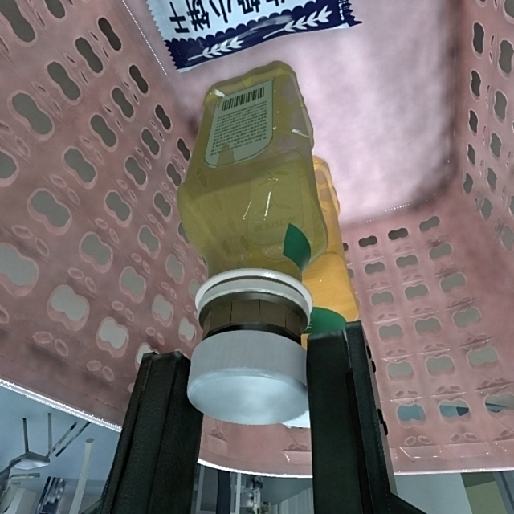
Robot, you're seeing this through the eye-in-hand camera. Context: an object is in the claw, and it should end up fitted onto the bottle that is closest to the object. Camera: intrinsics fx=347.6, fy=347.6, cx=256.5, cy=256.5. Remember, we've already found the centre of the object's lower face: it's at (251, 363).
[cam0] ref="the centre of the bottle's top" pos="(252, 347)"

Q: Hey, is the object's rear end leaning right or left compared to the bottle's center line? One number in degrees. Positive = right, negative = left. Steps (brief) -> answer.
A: Leading end at (251, 363)
10 mm back along its center line: (249, 393)
If it were straight, that would be at (250, 394)
The difference has a component of 1.0 px left
At about 3.27 px/mm, that's 1.0 / 3.27 = 0.3 mm
Its rear end leans asin(0.3 / 10) = 2° that way, so its leading end points right
=> -2
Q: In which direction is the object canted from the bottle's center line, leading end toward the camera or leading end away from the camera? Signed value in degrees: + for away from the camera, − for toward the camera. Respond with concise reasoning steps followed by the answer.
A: If it were straight, the object would be seen about 66° from end-on
It's seen about 62° from end-on
Its rear end leans 66 - 62 = 4° toward the camera, so its leading end points away from the camera
=> 4
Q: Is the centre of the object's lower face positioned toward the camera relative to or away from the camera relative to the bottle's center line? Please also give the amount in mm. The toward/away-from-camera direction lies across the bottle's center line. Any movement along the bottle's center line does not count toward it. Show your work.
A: Leading end at (251, 363), bottle at (252, 347)
Gap along the axis ≈ 4.9 mm
Pushed straight on, it lands at (252, 349)
Its miss has a component of 2.2 px away from the camera
Scale that way ≈ 1.35 px/mm
Offset = 2.2 / 1.35 = 1.6 mm
=> 1.6 mm away
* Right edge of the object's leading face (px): (311, 367)
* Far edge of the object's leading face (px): (250, 389)
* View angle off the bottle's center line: 64 degrees
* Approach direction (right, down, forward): [0.03, -0.76, 0.65]
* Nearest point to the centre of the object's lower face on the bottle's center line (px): (251, 361)
